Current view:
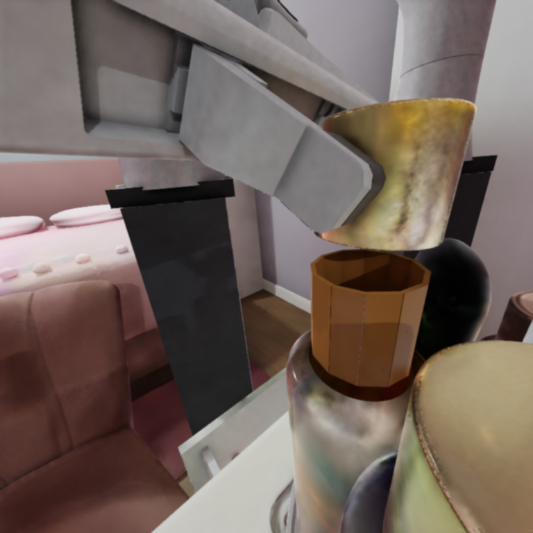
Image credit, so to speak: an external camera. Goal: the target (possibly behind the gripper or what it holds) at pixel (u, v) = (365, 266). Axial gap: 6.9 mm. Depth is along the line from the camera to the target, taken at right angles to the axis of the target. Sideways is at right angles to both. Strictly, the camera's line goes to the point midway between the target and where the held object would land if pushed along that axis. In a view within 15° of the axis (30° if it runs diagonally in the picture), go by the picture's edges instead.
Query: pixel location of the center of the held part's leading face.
(372, 233)
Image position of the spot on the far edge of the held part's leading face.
(372, 223)
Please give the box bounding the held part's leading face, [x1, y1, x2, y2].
[313, 222, 442, 251]
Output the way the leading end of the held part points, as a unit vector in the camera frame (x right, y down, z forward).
[0.02, 0.93, 0.37]
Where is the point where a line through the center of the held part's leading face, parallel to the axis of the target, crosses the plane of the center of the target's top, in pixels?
(370, 252)
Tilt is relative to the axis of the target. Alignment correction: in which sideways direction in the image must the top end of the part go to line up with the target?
Left
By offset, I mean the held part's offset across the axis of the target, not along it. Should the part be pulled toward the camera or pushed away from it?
pulled
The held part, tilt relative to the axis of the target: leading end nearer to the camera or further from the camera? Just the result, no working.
nearer
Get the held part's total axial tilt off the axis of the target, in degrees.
3.8°
